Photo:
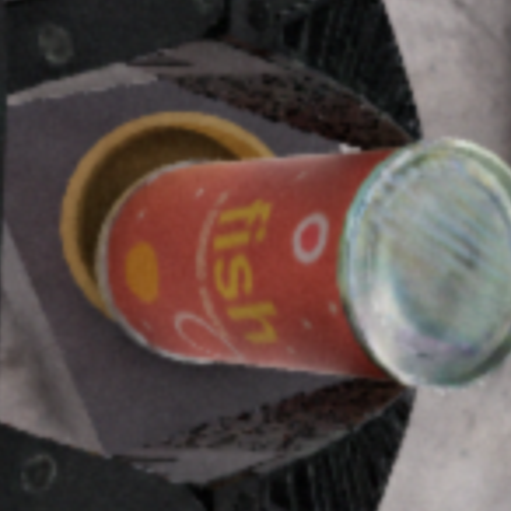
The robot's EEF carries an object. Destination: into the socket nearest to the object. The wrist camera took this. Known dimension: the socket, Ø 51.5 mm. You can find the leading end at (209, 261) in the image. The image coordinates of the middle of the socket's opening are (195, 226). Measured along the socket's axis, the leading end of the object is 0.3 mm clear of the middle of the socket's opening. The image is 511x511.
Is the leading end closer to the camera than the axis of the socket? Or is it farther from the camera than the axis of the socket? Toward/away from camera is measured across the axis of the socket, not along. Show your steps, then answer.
Leading end at (209, 261), socket at (195, 226)
Gap along the axis ≈ 0.3 mm
Pushed straight in, it lands at (209, 261)
Its miss has a component of 14.3 px farther from the camera
Scale that way ≈ 4.1 px/mm
Offset = 14.3 / 4.1 = 3.5 mm
Answer: Farther

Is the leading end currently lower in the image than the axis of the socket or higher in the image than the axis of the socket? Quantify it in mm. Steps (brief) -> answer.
Leading end at (209, 261), socket at (195, 226)
Gap along the axis ≈ 0.3 mm
Pushed straight in, it lands at (209, 261)
Its miss has a component of 33.9 px down in the image
Scale that way ≈ 3.98 px/mm
Offset = 33.9 / 3.98 = 8.5 mm
Answer: 8.5 mm lower

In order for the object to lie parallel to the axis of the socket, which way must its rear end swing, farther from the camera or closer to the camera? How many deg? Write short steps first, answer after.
If it were straight, the object would be seen about 30° from end-on
It's seen about 29° from end-on
Its rear end leans 30 - 29 = 1° closer to the camera, so its leading end points farther from the camera
Answer: 1° farther

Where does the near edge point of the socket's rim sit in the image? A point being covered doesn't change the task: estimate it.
(74, 223)

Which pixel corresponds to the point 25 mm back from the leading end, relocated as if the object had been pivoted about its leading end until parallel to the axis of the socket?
(270, 262)
